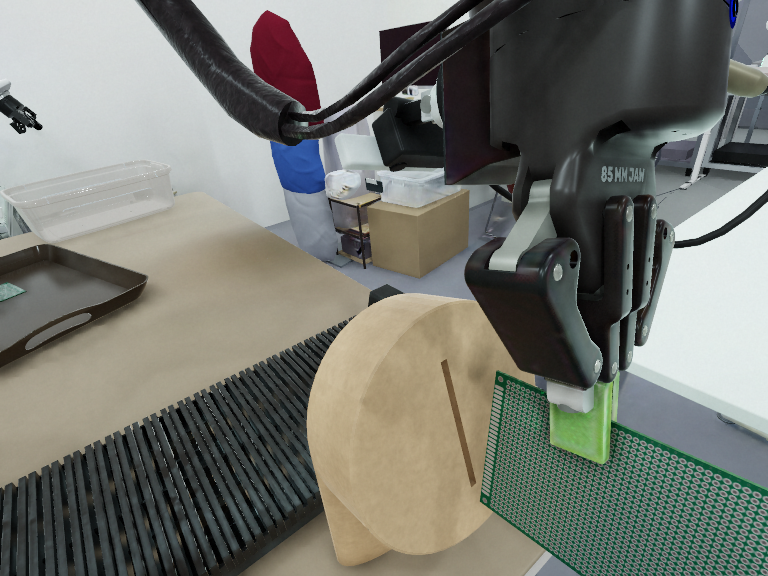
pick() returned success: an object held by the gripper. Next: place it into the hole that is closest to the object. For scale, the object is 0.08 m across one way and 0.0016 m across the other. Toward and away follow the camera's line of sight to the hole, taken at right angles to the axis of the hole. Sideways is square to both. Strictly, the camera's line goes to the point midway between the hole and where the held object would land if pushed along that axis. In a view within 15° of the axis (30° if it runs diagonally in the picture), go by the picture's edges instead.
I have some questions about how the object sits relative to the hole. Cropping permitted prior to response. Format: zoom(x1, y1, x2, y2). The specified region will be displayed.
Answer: zoom(298, 106, 768, 576)
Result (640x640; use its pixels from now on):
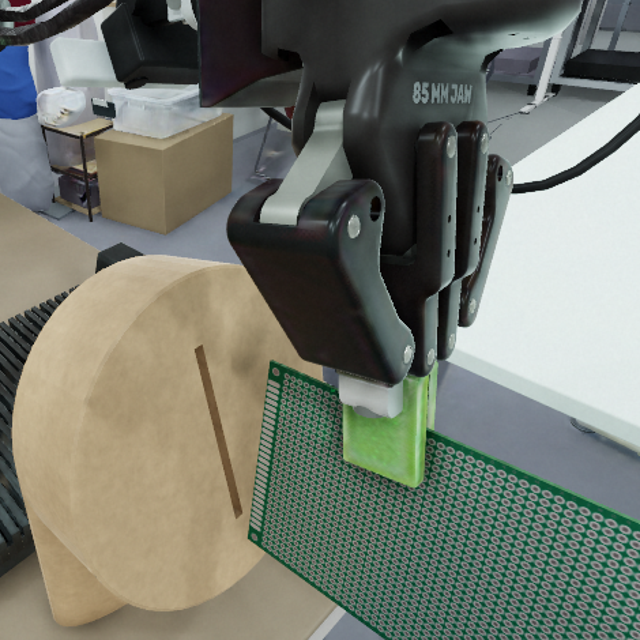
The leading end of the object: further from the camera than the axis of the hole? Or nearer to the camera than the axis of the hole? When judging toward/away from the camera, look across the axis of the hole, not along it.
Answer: further
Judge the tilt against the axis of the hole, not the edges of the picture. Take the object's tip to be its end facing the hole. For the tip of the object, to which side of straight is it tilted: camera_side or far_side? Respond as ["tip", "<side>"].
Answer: ["tip", "camera_side"]
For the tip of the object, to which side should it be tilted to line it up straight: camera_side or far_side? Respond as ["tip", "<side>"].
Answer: ["tip", "far_side"]
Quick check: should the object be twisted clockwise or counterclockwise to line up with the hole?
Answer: counterclockwise
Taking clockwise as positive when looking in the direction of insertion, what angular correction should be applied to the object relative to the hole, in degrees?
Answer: -12.7°
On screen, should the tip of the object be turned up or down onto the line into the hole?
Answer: down
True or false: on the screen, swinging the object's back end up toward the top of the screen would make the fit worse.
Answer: False
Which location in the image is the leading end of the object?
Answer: (259, 453)
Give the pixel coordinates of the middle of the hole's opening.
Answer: (219, 435)
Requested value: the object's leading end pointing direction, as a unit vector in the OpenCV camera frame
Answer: [-0.66, -0.23, 0.71]
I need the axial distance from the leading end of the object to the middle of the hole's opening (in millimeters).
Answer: 20 mm
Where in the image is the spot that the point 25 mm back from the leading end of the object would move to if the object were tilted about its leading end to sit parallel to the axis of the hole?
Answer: (314, 480)
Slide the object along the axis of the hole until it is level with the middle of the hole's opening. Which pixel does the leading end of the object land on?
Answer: (222, 435)
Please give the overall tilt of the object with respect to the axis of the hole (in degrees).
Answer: 12.2°
